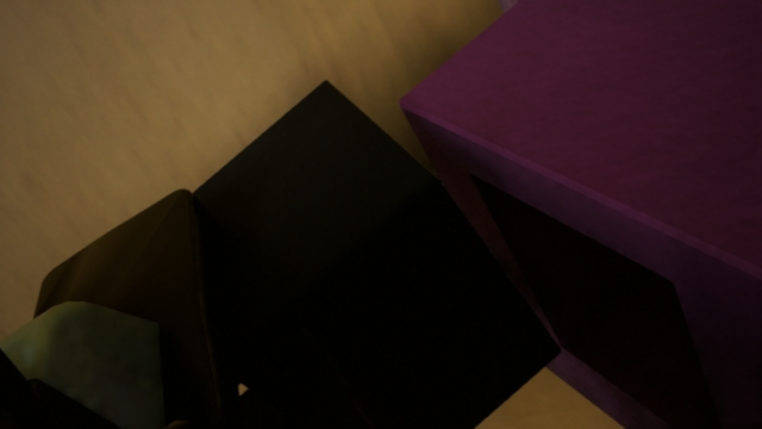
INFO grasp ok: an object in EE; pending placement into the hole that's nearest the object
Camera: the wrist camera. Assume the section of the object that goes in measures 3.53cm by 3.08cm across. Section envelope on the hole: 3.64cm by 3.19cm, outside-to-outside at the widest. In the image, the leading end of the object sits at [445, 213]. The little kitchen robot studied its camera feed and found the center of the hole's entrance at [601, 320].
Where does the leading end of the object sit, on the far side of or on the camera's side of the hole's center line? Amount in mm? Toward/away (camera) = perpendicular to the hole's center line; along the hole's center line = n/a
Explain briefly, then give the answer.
Leading end at [445, 213], hole at [601, 320]
Gap along the axis ≈ 4.5 mm
Pushed straight in, it lands at [471, 191]
Its miss has a component of 6.1 px away from the camera
Scale that way ≈ 2.34 px/mm
Offset = 6.1 / 2.34 = 2.6 mm
So: 2.6 mm to the far side
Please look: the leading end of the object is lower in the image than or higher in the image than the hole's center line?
Higher
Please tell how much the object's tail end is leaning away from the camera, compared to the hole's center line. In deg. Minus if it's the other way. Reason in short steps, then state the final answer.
If it were straight, the object would be seen about 76° from end-on
It's seen about 85° from end-on
Its tail end leans 85 - 76 = 9° away from the camera, so its leading end points towards the camera
So: +9
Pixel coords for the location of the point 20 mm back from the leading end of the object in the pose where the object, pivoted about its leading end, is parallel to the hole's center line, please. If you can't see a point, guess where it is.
[326, 316]
